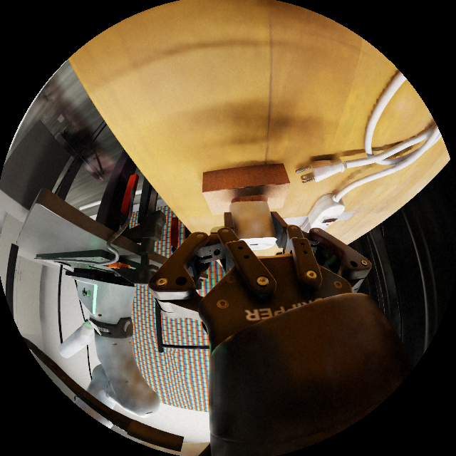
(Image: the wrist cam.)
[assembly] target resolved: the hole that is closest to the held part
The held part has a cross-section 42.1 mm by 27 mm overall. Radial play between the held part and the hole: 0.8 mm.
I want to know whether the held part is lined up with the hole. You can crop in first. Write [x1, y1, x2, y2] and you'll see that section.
[190, 170, 290, 270]
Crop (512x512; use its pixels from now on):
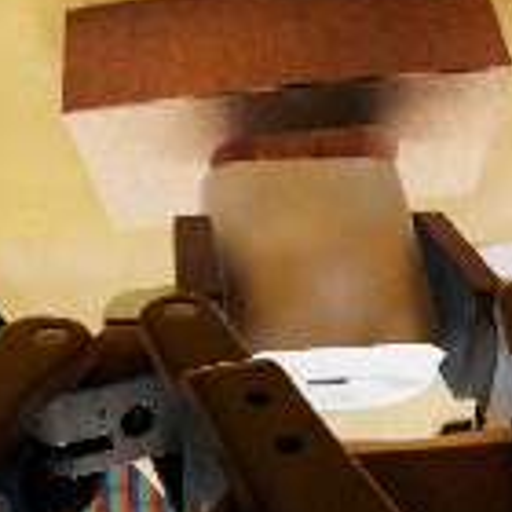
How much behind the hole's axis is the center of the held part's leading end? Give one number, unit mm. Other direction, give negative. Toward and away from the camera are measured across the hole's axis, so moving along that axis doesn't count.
-11
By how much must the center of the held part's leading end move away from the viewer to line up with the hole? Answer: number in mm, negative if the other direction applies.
11
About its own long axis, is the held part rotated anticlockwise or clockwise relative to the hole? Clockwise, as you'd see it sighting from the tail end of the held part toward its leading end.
Clockwise
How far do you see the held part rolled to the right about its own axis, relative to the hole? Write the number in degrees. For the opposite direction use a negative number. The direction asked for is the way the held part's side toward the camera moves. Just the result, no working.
9
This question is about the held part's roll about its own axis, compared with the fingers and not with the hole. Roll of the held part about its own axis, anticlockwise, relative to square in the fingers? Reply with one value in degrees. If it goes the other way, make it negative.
0
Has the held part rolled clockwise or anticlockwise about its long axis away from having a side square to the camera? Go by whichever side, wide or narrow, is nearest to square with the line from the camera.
Clockwise
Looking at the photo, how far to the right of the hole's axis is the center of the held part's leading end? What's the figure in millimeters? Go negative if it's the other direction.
-3
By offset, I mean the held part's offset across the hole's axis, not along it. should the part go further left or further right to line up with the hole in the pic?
further right
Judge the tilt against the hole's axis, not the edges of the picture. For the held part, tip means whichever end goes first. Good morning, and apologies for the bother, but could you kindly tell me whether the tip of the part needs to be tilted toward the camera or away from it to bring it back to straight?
Toward
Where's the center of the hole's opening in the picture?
(304, 165)
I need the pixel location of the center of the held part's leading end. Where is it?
(288, 142)
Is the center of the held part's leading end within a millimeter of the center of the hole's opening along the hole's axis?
Yes
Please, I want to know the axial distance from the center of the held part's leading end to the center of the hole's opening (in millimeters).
0
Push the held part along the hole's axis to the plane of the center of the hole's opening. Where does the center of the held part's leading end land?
(288, 141)
